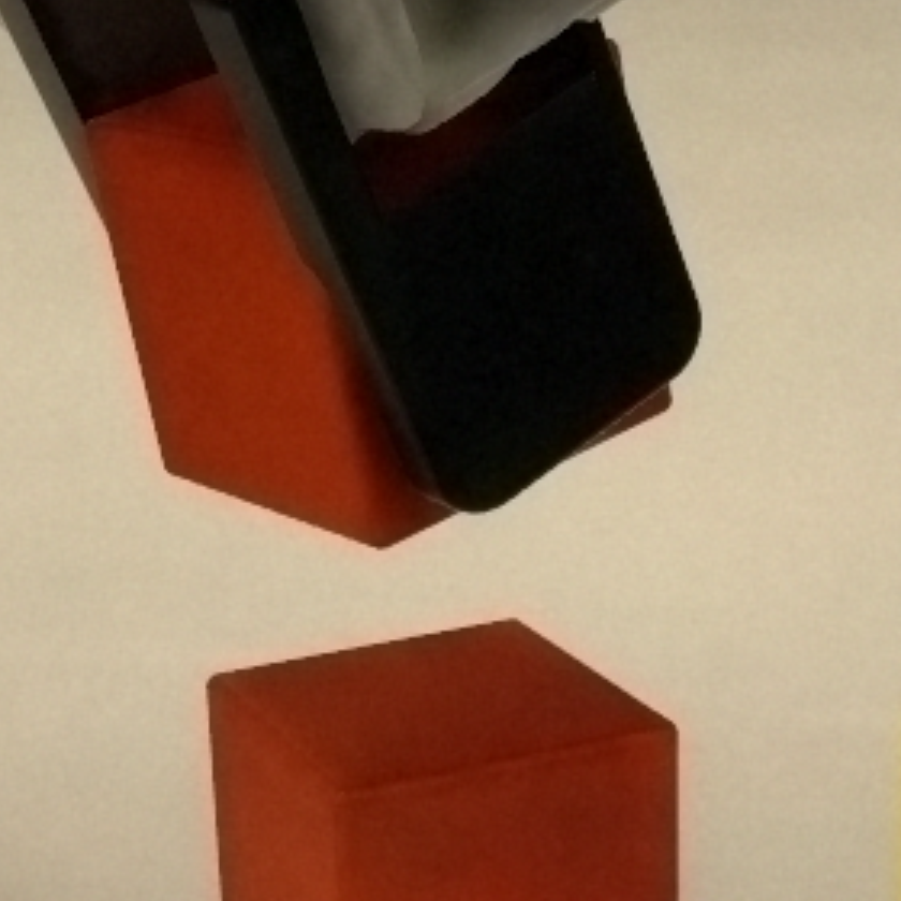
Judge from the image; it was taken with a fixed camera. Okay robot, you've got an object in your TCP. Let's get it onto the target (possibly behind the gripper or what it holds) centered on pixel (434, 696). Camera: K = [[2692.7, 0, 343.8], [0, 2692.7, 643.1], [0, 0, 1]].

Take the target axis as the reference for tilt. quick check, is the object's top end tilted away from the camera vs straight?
no

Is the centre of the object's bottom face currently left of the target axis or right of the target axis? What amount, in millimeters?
left, 0.7 mm

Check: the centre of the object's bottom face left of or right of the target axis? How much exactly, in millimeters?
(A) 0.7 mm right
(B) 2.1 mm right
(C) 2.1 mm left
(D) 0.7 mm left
D

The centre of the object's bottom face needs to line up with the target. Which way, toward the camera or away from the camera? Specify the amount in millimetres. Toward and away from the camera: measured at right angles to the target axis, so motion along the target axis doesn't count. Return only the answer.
toward, 0.7 mm

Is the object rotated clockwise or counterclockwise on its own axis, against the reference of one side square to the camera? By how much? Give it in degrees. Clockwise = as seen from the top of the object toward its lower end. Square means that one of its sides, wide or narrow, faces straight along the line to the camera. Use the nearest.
counterclockwise, 34°

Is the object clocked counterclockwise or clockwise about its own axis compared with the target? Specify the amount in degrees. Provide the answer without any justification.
counterclockwise, 13°
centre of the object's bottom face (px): (415, 444)
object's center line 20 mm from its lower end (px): (359, 162)
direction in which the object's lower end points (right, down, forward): [0.19, 0.88, 0.42]
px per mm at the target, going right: 14.3
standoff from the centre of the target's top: 18.2 mm
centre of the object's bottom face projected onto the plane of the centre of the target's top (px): (424, 693)
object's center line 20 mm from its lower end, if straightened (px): (404, 150)
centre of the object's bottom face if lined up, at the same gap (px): (425, 446)
